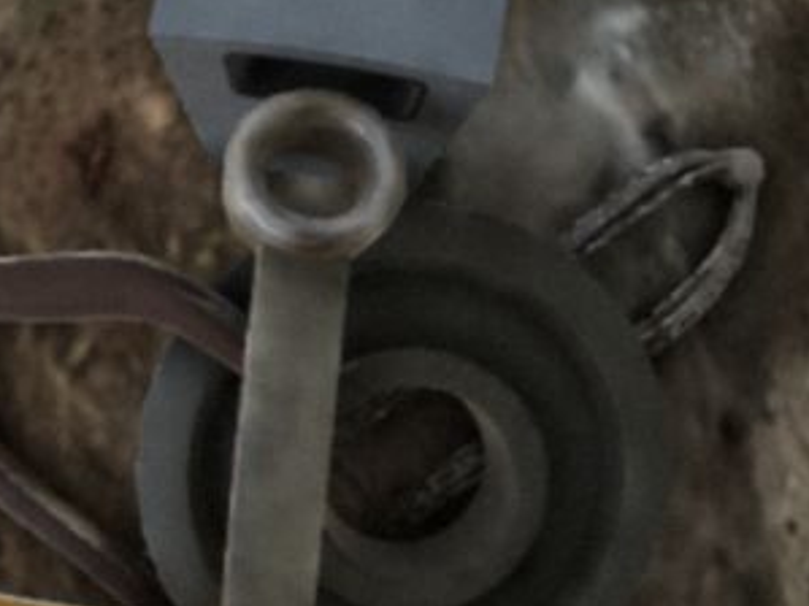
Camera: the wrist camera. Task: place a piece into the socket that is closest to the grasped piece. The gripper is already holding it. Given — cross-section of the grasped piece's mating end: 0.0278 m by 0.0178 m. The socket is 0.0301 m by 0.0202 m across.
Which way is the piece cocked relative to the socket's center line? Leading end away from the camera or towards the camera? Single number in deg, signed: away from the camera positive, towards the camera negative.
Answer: +8
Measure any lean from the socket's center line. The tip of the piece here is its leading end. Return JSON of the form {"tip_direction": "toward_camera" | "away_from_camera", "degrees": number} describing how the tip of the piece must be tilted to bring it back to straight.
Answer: {"tip_direction": "toward_camera", "degrees": 8}
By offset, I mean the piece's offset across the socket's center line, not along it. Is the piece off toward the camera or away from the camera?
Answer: toward the camera
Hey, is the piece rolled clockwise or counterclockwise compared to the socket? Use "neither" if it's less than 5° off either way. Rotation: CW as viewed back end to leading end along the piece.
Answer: clockwise
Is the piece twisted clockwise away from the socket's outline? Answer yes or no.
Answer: Yes
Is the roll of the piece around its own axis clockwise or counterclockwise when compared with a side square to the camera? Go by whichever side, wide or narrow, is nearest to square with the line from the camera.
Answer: clockwise
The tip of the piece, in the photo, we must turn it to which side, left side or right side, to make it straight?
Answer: right
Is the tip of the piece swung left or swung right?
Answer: It's swung left.
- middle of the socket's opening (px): (324, 87)
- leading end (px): (318, 106)
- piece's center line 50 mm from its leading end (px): (291, 400)
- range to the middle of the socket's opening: 13.2 cm
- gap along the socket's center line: 4.6 mm
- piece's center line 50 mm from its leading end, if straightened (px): (267, 398)
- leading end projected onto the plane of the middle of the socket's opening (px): (322, 81)
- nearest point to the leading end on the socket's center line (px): (320, 111)
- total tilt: 9°
